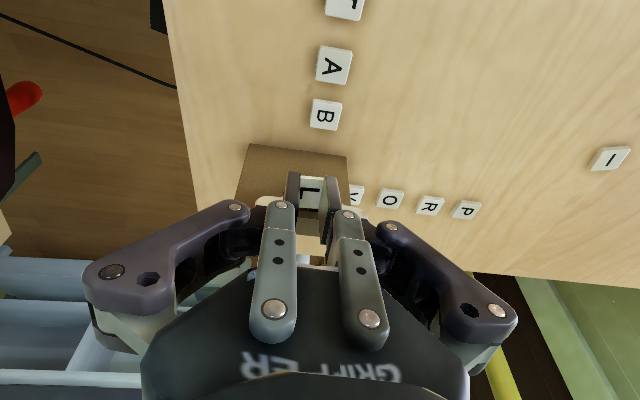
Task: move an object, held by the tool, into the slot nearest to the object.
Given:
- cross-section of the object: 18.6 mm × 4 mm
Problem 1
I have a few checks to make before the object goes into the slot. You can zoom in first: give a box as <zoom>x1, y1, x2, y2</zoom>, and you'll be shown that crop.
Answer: <zoom>240, 150, 350, 260</zoom>
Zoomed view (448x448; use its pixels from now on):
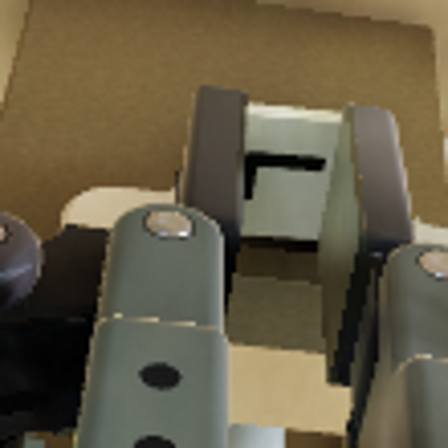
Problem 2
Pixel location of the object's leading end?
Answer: [269, 231]
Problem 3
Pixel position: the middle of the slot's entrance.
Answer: [301, 229]
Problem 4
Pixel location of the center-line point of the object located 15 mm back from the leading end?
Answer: [286, 136]
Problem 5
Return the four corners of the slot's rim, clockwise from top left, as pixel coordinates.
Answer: [222, 196], [380, 215], [382, 261], [218, 242]
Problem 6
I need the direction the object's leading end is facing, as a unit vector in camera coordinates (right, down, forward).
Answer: [-0.18, 0.89, 0.42]
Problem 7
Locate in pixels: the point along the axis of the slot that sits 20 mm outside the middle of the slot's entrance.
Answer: [324, 129]
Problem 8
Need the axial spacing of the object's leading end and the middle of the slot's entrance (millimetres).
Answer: 1.9 mm
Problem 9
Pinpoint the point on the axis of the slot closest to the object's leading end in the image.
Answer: [303, 220]
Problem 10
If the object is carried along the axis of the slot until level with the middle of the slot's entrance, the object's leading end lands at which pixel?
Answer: [267, 240]
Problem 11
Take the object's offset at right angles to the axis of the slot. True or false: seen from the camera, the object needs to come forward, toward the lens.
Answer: False
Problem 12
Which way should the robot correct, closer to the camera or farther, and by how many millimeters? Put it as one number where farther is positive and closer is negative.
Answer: +3.7 mm
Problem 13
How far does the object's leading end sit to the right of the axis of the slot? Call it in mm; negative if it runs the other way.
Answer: -4.5
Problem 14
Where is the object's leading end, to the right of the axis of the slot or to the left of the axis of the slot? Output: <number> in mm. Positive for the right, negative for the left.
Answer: -4.5
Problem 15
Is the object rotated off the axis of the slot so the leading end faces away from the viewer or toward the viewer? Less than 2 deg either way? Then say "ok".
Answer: Toward
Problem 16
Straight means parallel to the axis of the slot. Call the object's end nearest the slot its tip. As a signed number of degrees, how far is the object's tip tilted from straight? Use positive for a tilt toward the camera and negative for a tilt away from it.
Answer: +20°
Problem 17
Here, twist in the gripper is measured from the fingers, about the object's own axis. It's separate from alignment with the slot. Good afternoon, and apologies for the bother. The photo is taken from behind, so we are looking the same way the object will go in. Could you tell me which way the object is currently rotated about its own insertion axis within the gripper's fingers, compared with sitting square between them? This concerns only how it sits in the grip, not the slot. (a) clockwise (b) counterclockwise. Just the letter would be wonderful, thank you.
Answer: b
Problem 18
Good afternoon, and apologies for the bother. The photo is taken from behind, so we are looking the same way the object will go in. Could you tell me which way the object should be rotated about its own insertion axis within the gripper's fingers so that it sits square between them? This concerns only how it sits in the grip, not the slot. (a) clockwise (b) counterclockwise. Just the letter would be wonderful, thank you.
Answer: a
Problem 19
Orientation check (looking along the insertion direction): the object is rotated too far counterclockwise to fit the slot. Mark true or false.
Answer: True
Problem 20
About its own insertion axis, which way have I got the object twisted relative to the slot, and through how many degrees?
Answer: Counterclockwise, through 7 degrees.
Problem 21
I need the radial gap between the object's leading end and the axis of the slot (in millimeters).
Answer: 5.8 mm
